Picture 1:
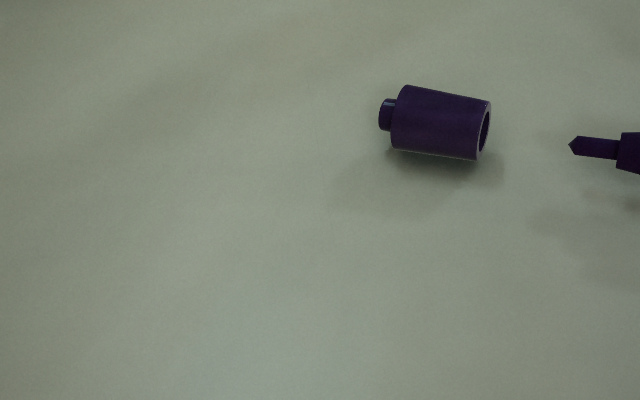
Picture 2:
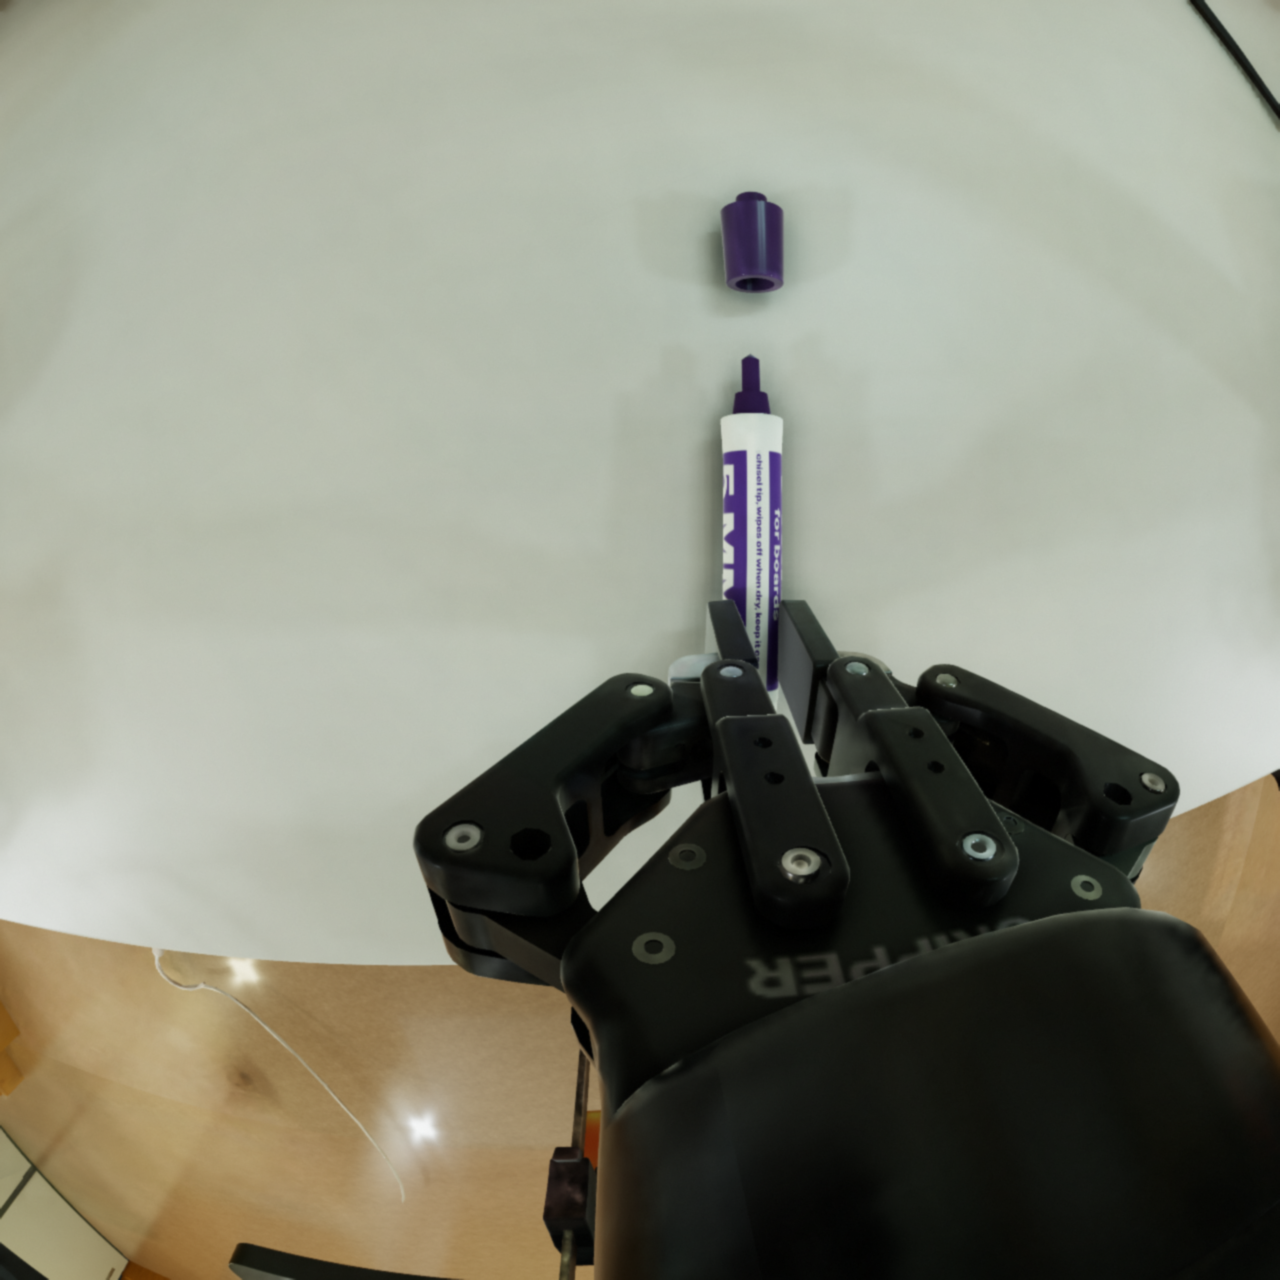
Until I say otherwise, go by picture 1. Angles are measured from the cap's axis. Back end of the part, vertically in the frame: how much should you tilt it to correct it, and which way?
3°, down

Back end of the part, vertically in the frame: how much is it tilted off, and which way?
3°, up

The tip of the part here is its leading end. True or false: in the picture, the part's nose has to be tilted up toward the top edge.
True

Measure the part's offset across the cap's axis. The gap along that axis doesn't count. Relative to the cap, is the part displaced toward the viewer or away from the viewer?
Toward the viewer
